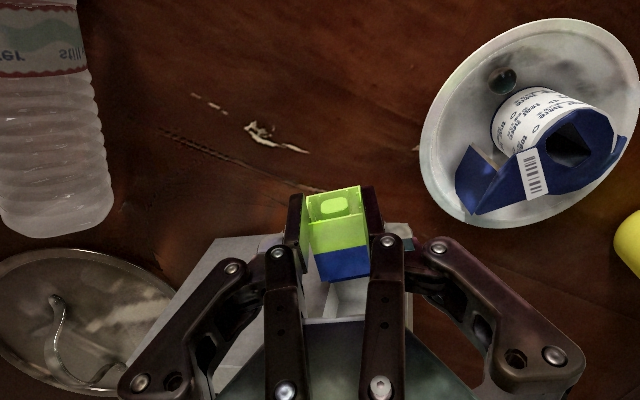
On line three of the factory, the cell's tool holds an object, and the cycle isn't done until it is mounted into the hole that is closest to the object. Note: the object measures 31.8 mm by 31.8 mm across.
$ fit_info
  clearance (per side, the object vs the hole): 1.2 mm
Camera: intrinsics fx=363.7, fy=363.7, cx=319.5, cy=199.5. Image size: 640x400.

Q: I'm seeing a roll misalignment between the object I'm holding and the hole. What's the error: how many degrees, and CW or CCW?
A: 12° CCW

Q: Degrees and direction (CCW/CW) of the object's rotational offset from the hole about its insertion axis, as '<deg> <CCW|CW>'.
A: 12 CCW

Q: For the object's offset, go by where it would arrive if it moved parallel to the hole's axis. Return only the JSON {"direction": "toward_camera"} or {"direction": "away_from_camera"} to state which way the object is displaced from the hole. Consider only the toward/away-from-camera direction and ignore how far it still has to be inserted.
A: {"direction": "away_from_camera"}
